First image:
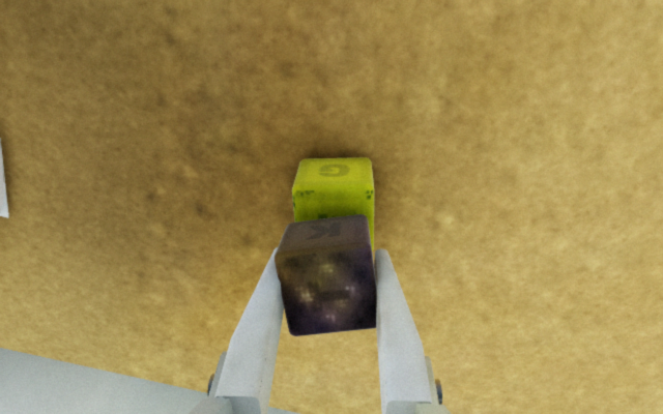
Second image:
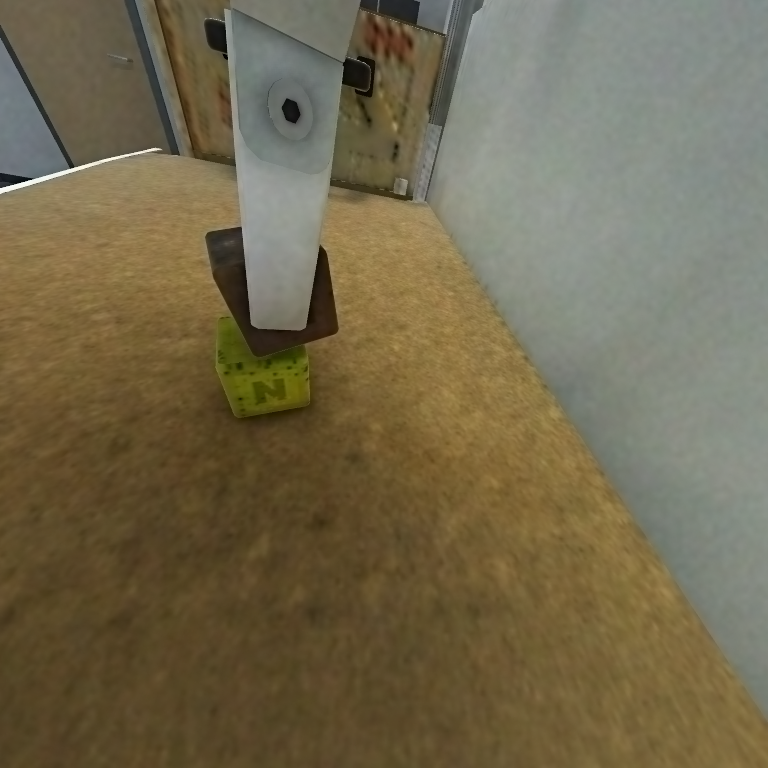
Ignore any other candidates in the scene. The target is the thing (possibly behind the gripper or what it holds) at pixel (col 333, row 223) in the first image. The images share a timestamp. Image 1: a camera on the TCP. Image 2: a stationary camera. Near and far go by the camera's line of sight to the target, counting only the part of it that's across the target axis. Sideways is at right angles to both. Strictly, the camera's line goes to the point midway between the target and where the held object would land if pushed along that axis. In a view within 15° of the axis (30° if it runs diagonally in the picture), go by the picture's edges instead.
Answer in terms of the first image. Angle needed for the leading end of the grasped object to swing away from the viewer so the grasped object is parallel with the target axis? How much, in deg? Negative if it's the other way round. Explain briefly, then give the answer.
If it were straight, the grasped object would be seen about 35° from end-on
It's seen about 24° from end-on
Its tail end leans 35 - 24 = 11° toward the viewer, so its leading end points away from the viewer
Answer: -11

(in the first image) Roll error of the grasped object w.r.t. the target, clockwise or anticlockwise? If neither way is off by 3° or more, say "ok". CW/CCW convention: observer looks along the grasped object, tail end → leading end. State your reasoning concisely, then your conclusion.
Across its leading end, its midline runs from x=293, y=258 to x=370, y=249
Matched to the target, that would run from x=293, y=254 to x=371, y=253
So it's rolled about 6° anticlockwise
Answer: anticlockwise

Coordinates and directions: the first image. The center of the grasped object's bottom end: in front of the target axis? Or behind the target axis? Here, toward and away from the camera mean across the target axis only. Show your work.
The first image: leading end at x=331, y=253, target at x=333, y=223
The second image: leading end at x=289, y=324, target at x=260, y=334
Let g be the gap along the axis, d the offset away from the first image's camera, and s the offset to the right in the first image
s ≈ 0.1 mm
In the first image it looks 13.9 mm out along the axis: 0.51 g + 0.86 d = 13.9
In the second image it looks 3.3 mm out along the axis: 0.8 g - 0.08 d + 0.59 s = 3.3
Solving: g = 5.4 mm, d = 13.0 mm
Answer: behind
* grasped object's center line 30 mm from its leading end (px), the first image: x=328, y=285
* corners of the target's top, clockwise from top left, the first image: x=292, y=189, x=372, y=188, x=372, y=255, x=298, y=255
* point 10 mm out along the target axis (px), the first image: x=333, y=235
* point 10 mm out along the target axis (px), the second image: x=257, y=315
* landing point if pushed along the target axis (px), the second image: x=290, y=334
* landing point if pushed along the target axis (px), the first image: x=332, y=247
